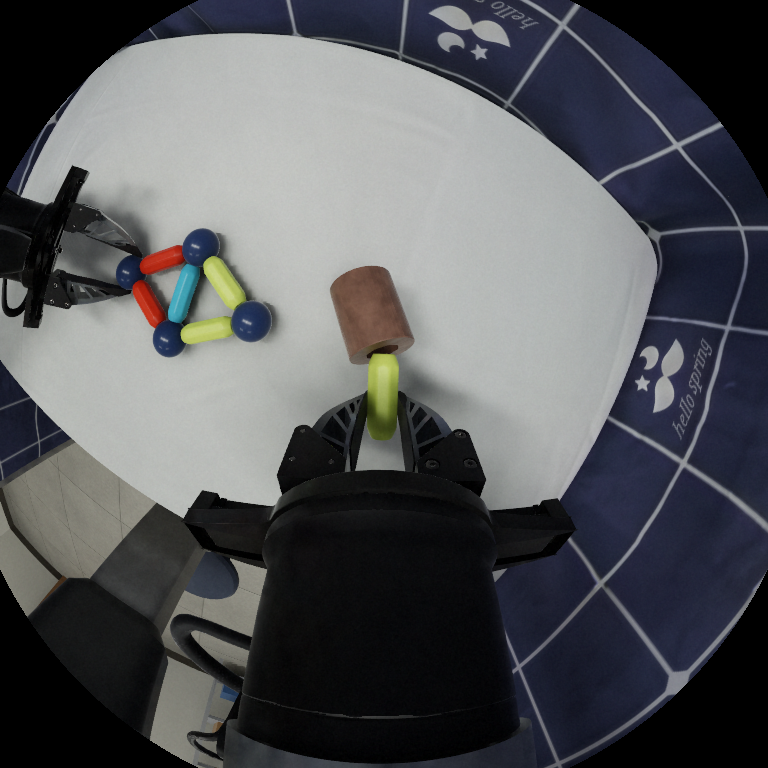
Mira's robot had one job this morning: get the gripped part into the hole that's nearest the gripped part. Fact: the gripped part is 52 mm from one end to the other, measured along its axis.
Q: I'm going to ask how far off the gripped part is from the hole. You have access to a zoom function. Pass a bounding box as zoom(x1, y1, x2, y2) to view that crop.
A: zoom(310, 310, 460, 460)
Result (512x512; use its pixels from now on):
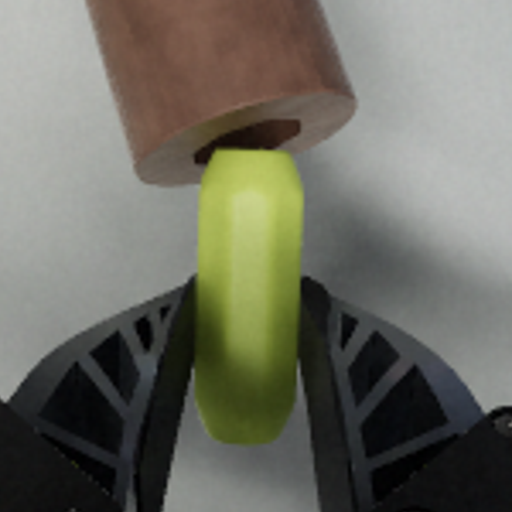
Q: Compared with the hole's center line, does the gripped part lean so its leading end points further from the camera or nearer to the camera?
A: nearer
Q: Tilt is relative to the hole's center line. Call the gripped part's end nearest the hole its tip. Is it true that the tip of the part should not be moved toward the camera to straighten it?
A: Yes
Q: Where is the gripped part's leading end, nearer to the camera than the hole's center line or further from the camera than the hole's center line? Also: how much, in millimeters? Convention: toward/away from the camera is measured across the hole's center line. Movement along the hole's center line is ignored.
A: Can't tell exactly from this view: somewhere between 13.0 mm nearer and 3.0 mm nearer. I'd look again from closer, or from another side.
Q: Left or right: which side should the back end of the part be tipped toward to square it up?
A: Right
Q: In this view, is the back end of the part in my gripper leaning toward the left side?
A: Yes
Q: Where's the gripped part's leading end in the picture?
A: (252,149)
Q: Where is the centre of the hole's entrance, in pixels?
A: (247,143)
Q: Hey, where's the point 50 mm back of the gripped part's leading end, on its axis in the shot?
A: (244,425)
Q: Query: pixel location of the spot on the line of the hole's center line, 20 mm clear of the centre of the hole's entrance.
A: (281,246)
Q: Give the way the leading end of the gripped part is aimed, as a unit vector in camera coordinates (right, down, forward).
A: [0.03, -0.99, -0.11]
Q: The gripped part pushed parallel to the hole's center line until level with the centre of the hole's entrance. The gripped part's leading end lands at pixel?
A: (248,135)
